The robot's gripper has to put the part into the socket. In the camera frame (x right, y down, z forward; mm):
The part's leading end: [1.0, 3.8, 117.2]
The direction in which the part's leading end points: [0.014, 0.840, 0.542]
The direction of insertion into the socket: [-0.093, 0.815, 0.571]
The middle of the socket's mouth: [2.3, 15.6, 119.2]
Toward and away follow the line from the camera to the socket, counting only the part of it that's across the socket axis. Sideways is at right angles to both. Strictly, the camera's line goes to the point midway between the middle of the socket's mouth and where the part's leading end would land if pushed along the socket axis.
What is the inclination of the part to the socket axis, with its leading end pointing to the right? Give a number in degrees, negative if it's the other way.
+6

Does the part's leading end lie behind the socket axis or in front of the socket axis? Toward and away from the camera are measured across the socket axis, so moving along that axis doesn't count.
behind

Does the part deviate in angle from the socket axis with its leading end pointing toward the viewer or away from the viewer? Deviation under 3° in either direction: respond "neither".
neither

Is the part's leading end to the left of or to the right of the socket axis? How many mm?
left, 2.8 mm
